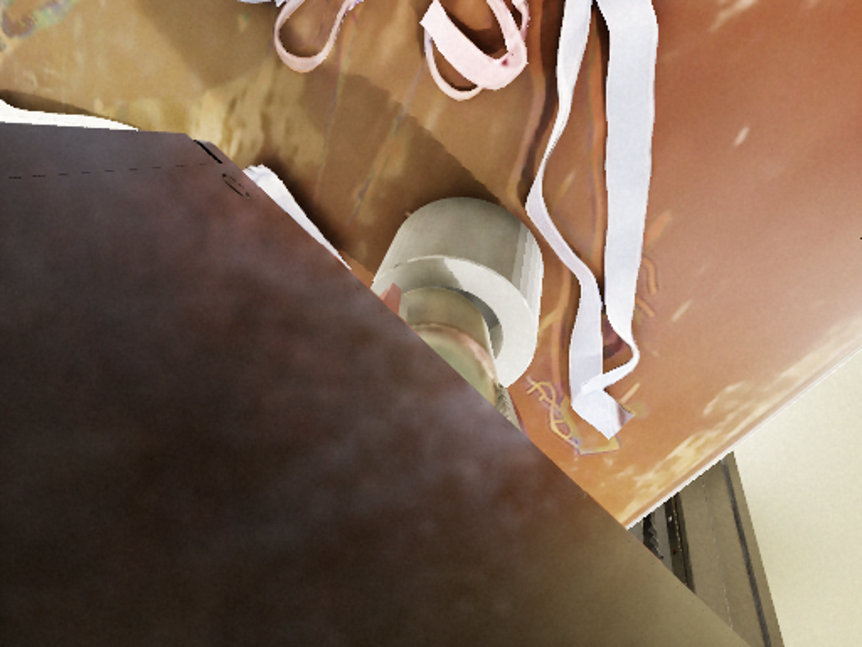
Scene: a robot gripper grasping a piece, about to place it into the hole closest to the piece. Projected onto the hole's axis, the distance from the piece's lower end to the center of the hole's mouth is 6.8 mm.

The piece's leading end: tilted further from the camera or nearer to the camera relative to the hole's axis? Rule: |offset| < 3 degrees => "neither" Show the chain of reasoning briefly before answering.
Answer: Leading end at [431, 341]
10 mm back along its center line: [431, 351]
If it were straight, that would be at [425, 360]
The difference has a component of 8.3 px nearer to the camera
At about 2.38 px/mm, that's 8.3 / 2.38 = 3.5 mm
Its tail end leans asin(3.5 / 10) = 20° that way, so its leading end points further from the camera
Answer: further
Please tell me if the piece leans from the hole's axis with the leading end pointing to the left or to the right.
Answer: left
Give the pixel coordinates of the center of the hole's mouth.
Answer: [446, 334]
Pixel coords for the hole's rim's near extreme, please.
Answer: [460, 288]
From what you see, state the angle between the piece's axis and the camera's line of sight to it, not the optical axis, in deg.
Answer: 19
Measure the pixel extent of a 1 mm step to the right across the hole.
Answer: 2.9
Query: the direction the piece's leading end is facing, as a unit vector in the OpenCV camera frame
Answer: [0.02, -0.30, 0.95]
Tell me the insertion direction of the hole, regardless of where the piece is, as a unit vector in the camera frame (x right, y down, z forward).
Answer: [0.19, -0.58, 0.79]
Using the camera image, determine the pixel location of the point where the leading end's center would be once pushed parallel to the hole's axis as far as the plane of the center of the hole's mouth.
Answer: [435, 329]
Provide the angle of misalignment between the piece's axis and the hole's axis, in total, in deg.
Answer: 21
